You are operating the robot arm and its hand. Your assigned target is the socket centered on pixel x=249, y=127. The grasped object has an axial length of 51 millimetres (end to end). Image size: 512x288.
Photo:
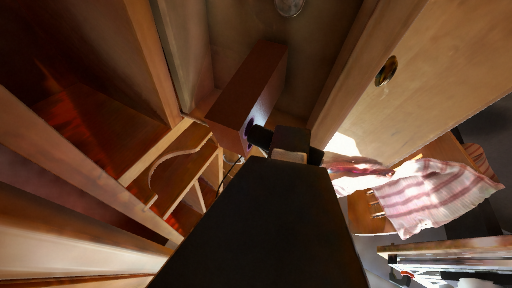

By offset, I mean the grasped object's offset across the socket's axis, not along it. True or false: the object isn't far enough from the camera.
True
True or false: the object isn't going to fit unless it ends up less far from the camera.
False
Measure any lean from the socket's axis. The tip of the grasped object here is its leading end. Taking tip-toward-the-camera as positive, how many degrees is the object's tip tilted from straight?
-6 degrees
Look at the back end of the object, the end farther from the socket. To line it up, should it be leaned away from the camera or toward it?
Away
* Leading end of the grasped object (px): [251, 132]
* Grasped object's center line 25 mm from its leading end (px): [284, 145]
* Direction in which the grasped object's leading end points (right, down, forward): [-0.87, -0.36, 0.34]
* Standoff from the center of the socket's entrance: 6 mm
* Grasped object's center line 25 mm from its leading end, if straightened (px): [284, 145]
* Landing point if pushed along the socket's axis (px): [244, 130]
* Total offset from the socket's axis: 9 mm
